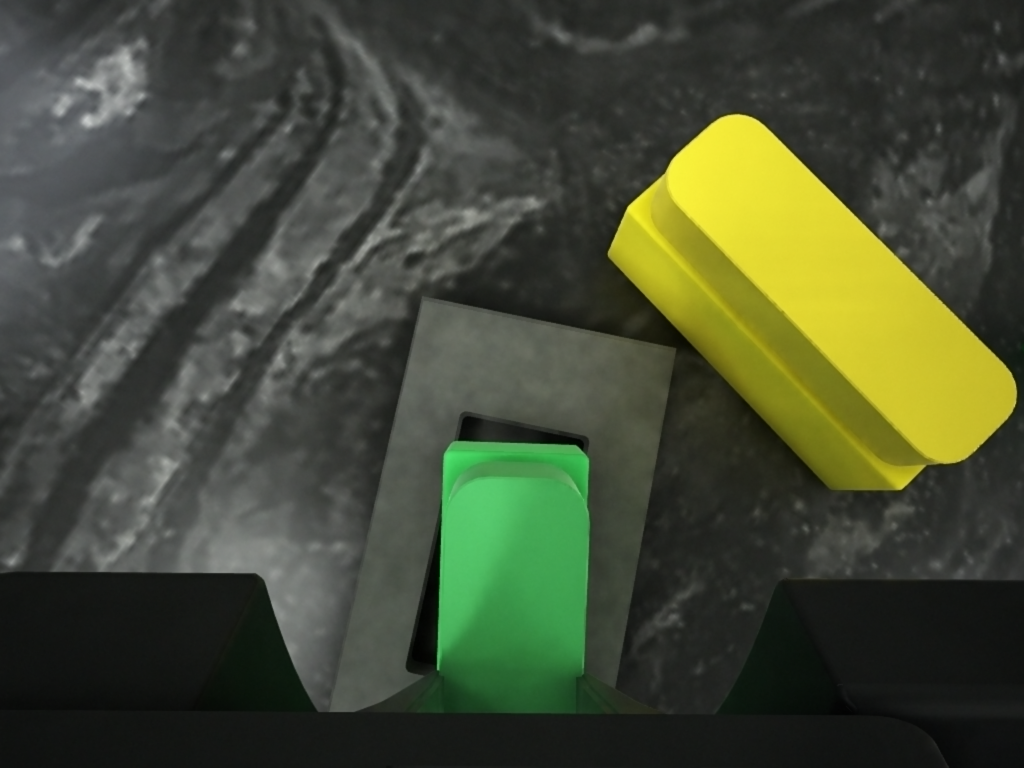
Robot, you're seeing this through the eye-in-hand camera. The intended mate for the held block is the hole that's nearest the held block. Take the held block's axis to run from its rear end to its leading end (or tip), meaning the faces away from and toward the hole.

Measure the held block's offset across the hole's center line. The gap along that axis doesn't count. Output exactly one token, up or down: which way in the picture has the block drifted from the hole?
down

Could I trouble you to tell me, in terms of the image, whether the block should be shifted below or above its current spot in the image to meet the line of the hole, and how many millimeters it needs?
Above, 4.5 mm

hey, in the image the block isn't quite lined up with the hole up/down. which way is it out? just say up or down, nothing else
down

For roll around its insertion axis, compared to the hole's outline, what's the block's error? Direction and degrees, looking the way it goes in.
Counterclockwise 10°

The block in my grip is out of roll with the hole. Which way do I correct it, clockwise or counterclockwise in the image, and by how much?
Clockwise, by 10°.

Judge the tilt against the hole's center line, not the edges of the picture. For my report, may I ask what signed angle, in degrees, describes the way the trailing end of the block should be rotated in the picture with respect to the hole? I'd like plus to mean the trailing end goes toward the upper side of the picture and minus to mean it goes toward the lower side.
+11°

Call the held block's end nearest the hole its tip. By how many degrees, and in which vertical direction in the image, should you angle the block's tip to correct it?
11° down

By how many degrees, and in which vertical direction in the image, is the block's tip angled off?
11° up

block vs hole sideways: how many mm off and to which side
2.7 mm, right

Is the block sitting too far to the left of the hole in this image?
No

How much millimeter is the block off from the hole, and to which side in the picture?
2.7 mm to the right
